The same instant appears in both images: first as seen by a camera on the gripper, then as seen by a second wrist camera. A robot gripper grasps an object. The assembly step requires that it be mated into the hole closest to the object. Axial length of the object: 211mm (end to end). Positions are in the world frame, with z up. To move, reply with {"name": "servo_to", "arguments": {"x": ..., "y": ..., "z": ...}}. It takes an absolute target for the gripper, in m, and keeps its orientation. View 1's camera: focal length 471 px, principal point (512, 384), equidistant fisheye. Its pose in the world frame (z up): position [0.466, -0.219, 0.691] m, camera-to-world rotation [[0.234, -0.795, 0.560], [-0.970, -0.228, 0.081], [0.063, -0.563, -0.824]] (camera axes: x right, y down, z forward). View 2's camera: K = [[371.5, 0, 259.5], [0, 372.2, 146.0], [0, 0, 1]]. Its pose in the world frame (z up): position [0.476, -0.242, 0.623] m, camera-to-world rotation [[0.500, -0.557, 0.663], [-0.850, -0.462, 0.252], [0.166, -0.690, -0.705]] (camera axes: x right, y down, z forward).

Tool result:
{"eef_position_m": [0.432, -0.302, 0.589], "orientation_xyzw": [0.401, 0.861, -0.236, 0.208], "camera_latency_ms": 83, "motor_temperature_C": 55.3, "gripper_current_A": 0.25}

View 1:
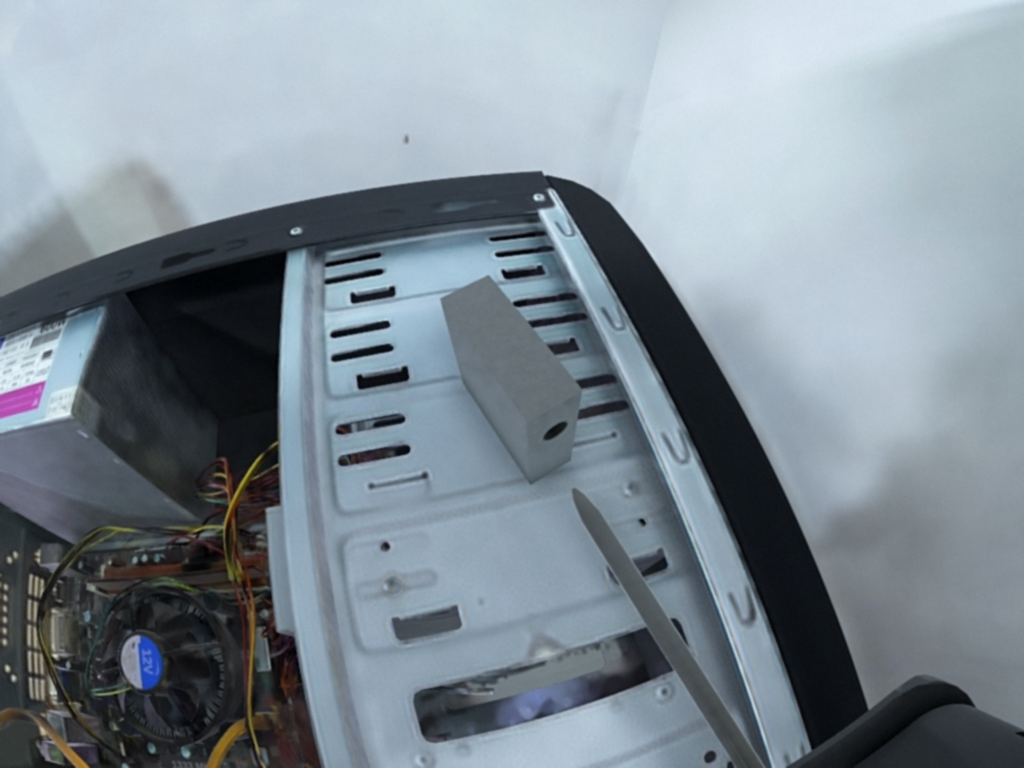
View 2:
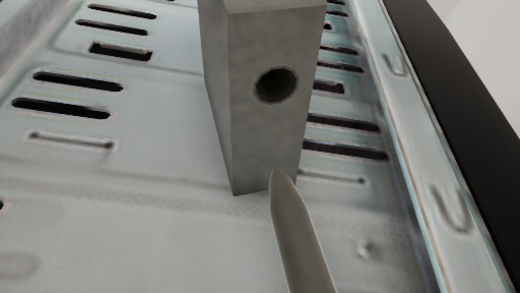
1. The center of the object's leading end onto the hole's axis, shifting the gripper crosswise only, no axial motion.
{"name": "servo_to", "arguments": {"x": 0.434, "y": -0.304, "z": 0.595}}
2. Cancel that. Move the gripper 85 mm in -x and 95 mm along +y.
{"name": "servo_to", "arguments": {"x": 0.347, "y": -0.207, "z": 0.589}}
